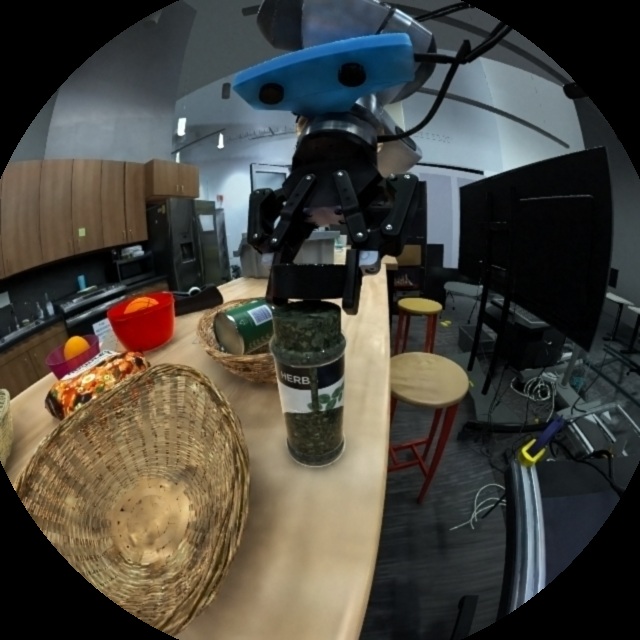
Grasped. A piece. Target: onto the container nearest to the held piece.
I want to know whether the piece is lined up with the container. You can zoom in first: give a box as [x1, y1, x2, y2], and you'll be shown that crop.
[260, 230, 380, 350]
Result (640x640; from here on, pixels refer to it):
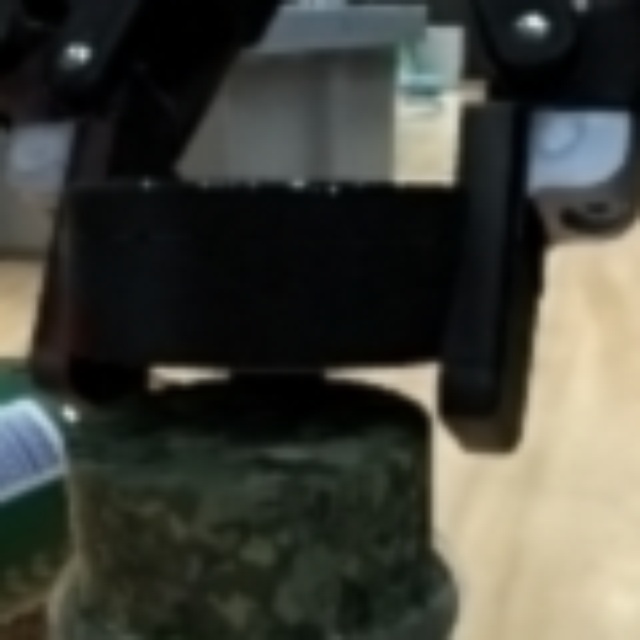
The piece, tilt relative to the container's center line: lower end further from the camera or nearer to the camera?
nearer
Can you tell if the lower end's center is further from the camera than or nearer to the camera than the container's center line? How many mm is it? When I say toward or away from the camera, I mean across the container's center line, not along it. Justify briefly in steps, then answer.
Lower end at (270, 344), container at (247, 425)
Gap along the axis ≈ 5.4 mm
Pushed straight on, it lands at (272, 387)
Its miss has a component of 36.4 px further from the camera
Scale that way ≈ 2.58 px/mm
Offset = 36.4 / 2.58 = 14.1 mm
=> 14.1 mm further
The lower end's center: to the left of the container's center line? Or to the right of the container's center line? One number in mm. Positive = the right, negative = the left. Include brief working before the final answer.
Lower end at (270, 344), container at (247, 425)
Gap along the axis ≈ 5.4 mm
Pushed straight on, it lands at (272, 387)
Its miss has a component of 27.5 px to the right
Scale that way ≈ 8.57 px/mm
Offset = 27.5 / 8.57 = 3.2 mm
=> 3.2
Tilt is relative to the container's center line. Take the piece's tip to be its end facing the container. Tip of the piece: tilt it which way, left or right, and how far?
3° to the right
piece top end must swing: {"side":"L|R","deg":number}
{"side":"L","deg":3}
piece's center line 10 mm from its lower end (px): (270, 262)
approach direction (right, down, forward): [0.04, 0.93, 0.36]
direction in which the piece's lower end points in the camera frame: [-0.01, 0.98, 0.22]
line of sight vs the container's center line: 72°
